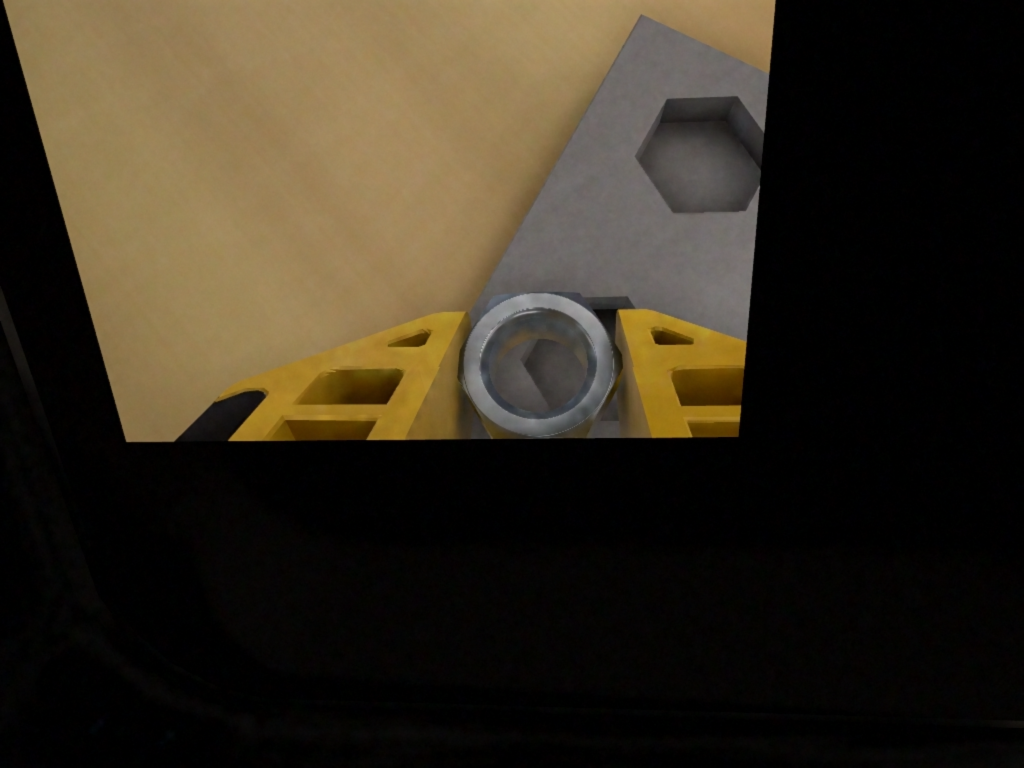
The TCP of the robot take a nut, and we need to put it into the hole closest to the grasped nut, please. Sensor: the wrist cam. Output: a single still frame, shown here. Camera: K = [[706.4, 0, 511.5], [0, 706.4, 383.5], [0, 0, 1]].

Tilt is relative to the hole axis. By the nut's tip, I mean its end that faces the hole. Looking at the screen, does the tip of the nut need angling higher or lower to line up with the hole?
Higher
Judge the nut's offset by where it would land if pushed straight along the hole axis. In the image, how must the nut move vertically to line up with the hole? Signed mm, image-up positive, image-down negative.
+7.8 mm
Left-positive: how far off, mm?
9.8 mm
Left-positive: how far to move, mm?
-9.8 mm
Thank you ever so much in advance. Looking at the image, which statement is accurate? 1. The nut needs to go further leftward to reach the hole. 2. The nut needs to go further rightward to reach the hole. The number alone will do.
2
